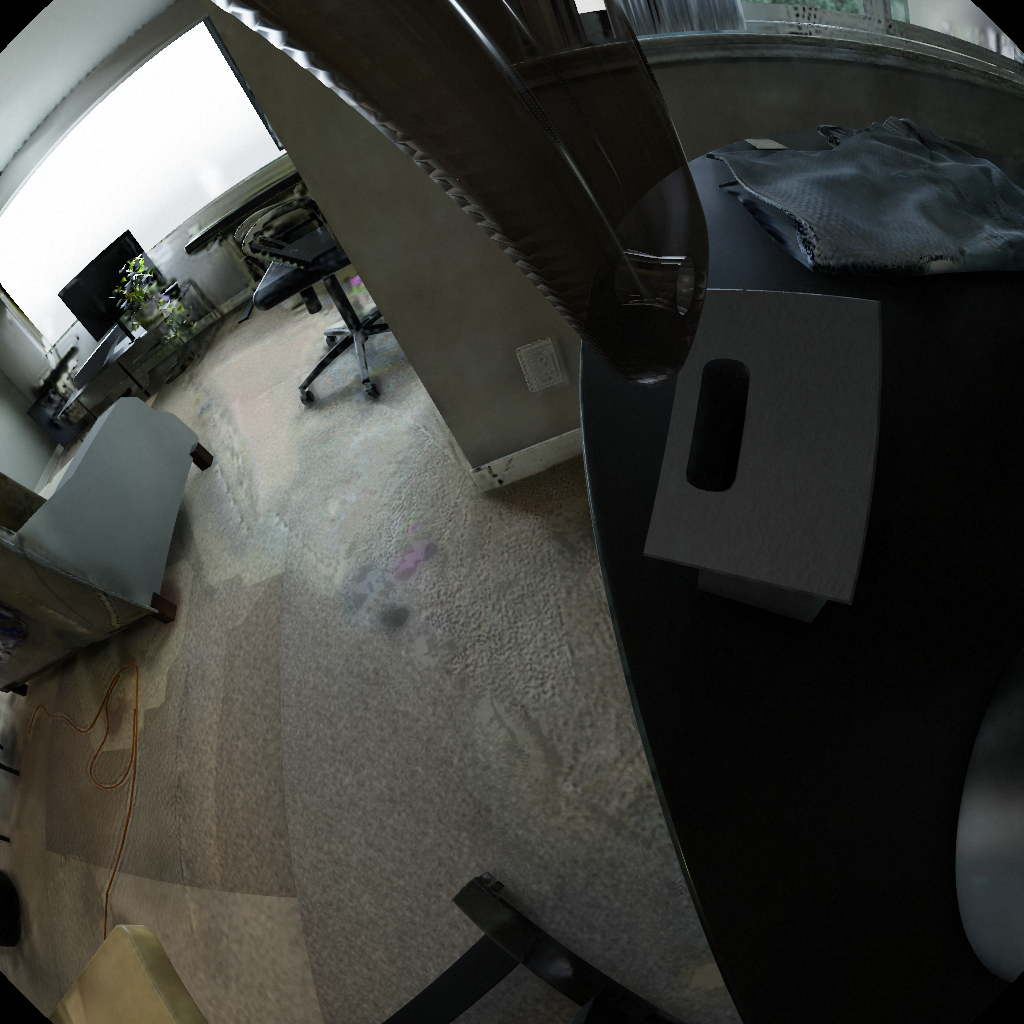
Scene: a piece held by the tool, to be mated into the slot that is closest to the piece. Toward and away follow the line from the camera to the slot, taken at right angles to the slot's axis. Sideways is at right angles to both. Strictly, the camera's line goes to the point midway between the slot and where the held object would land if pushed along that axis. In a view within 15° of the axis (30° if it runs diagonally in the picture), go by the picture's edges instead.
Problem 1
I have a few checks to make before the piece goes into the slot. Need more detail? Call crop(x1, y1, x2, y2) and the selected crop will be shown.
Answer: crop(444, 40, 1024, 620)
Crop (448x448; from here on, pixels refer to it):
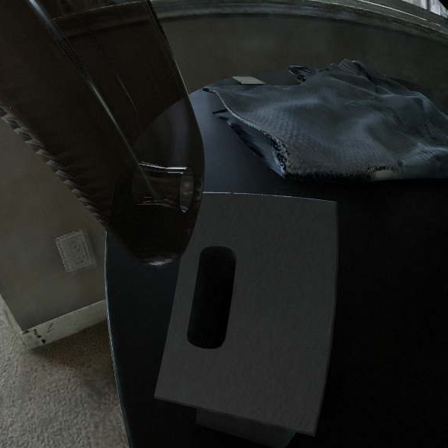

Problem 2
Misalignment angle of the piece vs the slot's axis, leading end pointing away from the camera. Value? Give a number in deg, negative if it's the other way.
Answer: +3

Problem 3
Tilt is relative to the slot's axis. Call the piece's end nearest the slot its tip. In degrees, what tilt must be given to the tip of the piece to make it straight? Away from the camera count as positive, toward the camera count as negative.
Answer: -3°

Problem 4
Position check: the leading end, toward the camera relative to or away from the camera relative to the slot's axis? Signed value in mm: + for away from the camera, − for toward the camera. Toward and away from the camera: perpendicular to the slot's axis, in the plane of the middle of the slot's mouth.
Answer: +2.1

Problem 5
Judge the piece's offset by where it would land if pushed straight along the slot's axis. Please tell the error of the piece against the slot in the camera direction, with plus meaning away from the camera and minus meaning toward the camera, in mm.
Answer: +2.1 mm

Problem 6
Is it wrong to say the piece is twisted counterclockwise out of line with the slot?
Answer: Yes

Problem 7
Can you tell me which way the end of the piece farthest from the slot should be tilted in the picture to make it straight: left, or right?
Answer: Left
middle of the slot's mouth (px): [212, 295]
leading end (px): [179, 219]
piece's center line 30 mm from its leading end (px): [107, 81]
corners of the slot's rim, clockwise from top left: [201, 244], [237, 247], [222, 351], [184, 345]
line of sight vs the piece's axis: 30 degrees
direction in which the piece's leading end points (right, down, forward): [0.50, 0.10, 0.86]
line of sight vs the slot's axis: 20 degrees

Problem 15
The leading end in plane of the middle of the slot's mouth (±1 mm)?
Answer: no
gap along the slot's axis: 31.8 mm
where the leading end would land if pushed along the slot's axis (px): [215, 283]
